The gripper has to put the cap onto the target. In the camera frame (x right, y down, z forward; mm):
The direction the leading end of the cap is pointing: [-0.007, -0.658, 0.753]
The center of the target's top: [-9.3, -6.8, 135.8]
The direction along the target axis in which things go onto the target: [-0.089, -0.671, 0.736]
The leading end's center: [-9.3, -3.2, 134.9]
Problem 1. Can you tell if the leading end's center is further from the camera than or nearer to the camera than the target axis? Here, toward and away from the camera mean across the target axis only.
Further
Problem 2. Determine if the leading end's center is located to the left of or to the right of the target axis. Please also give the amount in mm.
0 mm
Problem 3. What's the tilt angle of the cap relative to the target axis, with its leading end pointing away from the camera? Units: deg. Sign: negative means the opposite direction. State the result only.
1.2
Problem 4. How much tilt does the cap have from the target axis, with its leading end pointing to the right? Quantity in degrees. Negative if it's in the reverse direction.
4.7
